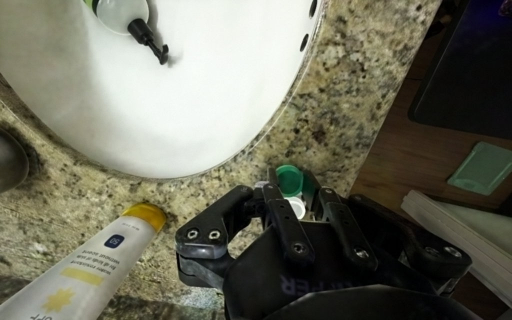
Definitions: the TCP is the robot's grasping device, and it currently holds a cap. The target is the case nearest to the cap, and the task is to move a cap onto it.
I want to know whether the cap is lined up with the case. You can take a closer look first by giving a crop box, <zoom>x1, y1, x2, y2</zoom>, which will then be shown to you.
<zoom>230, 140, 330, 240</zoom>
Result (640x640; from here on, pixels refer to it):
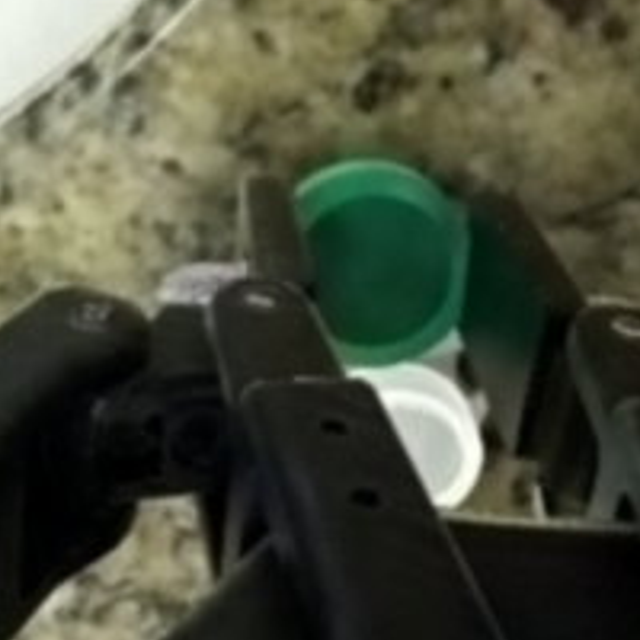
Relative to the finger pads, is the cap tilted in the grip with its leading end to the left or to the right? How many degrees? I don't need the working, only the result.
0°
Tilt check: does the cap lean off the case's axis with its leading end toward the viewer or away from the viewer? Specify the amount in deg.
away, 12°
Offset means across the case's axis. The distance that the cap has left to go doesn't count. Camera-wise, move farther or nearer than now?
Farther
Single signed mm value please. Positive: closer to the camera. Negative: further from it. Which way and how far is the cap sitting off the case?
18.6
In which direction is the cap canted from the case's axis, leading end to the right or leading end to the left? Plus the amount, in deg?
left, 6°
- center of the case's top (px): (423, 297)
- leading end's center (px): (363, 255)
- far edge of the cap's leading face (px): (394, 344)
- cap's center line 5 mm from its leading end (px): (368, 264)
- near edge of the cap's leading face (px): (331, 165)
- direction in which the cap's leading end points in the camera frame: [0.01, -0.15, 0.99]
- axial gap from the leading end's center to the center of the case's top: 13.5 mm
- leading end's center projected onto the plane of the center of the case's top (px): (352, 217)
